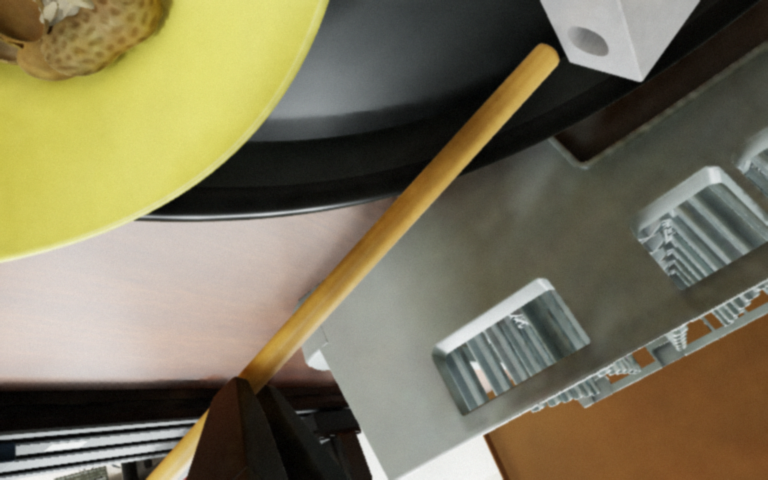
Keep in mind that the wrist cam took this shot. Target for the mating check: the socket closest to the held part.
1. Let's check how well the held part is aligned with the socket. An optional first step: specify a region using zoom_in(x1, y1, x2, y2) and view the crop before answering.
zoom_in(490, 0, 690, 200)
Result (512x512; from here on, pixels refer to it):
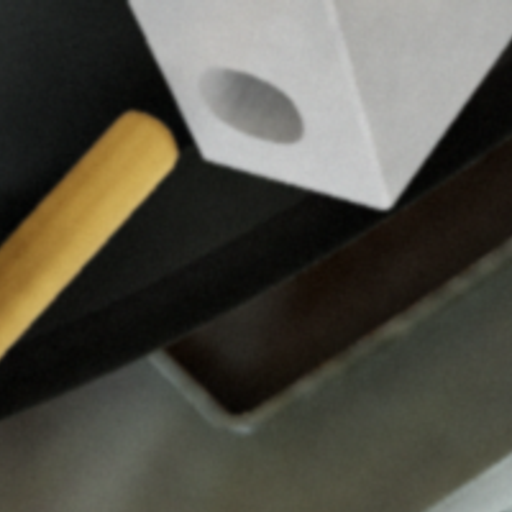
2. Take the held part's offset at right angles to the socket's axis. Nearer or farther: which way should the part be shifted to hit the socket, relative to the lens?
Nearer
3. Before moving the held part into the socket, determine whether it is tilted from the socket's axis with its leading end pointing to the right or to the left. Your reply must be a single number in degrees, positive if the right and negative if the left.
9
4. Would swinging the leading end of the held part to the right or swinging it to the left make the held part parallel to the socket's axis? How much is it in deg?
9° left
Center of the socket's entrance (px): x=249, y=106
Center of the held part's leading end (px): x=155, y=132
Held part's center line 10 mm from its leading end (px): x=84, y=210
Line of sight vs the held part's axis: 68°
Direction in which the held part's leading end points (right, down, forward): [0.67, -0.73, -0.12]
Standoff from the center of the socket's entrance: 3 mm
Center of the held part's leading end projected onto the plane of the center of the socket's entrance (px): x=176, y=101
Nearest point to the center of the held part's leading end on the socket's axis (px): x=227, y=139
